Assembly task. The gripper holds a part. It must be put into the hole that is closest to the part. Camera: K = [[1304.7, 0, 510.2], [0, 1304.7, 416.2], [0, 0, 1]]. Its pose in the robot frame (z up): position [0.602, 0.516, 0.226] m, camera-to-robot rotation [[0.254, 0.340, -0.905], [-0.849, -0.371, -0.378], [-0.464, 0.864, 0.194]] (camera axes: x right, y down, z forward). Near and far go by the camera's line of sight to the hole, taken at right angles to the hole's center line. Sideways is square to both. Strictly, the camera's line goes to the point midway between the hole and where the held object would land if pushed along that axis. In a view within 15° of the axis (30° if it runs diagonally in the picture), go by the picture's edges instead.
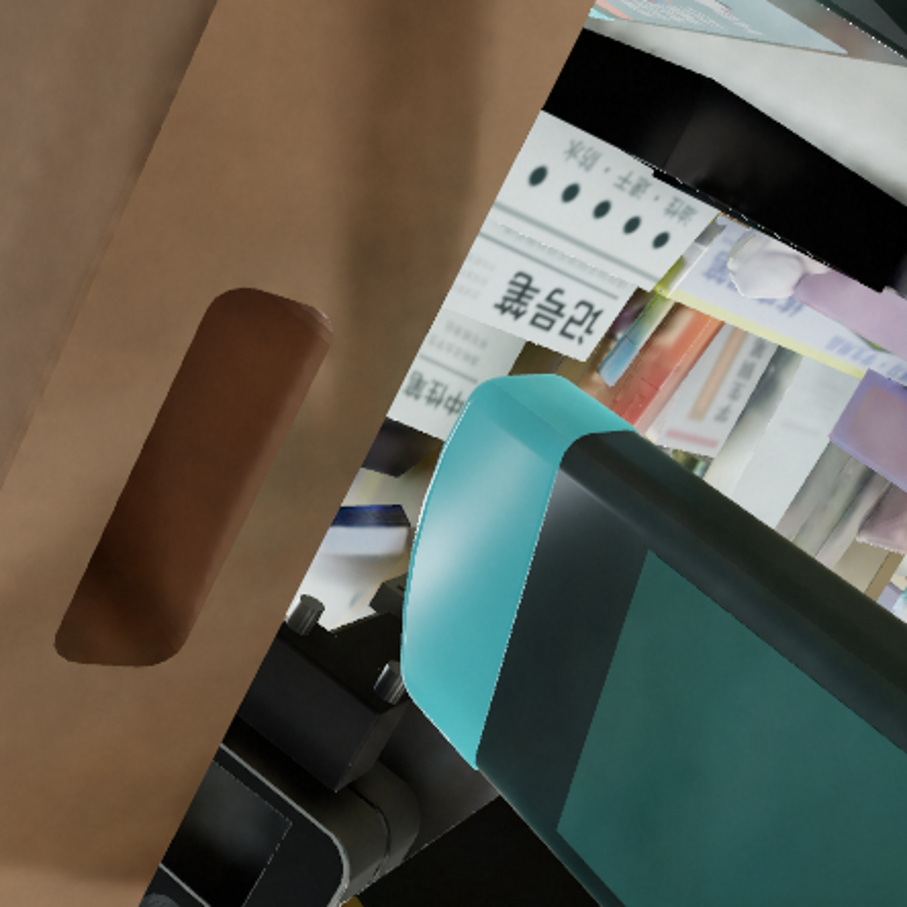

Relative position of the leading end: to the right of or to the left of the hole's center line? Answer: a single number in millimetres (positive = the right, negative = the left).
+14

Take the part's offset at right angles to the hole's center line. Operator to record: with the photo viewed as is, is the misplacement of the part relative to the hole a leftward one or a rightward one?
Rightward

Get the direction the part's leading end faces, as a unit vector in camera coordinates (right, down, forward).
[-0.58, -0.45, 0.68]

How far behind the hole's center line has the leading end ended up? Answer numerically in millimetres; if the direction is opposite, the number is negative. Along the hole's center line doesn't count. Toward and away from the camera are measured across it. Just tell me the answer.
+12

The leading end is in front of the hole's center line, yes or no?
No

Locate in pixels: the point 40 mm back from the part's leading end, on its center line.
(794, 825)

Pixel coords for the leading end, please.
(450, 512)

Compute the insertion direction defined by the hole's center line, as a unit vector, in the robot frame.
[-0.91, 0.42, 0.00]

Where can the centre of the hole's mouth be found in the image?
(195, 487)

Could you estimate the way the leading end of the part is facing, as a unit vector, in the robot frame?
[-0.91, 0.41, 0.01]

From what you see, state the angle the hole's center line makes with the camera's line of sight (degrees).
41°

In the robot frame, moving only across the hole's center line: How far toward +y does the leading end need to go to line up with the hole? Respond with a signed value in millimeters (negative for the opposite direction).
+16

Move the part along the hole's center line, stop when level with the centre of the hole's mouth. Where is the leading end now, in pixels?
(385, 453)

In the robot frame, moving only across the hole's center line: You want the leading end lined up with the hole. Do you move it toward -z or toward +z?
+z

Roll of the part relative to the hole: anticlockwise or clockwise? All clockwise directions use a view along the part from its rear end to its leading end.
Anticlockwise

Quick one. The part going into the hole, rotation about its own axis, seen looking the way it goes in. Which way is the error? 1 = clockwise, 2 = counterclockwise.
2

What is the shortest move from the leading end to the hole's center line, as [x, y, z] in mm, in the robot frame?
[7.1, 15.6, 6.8]
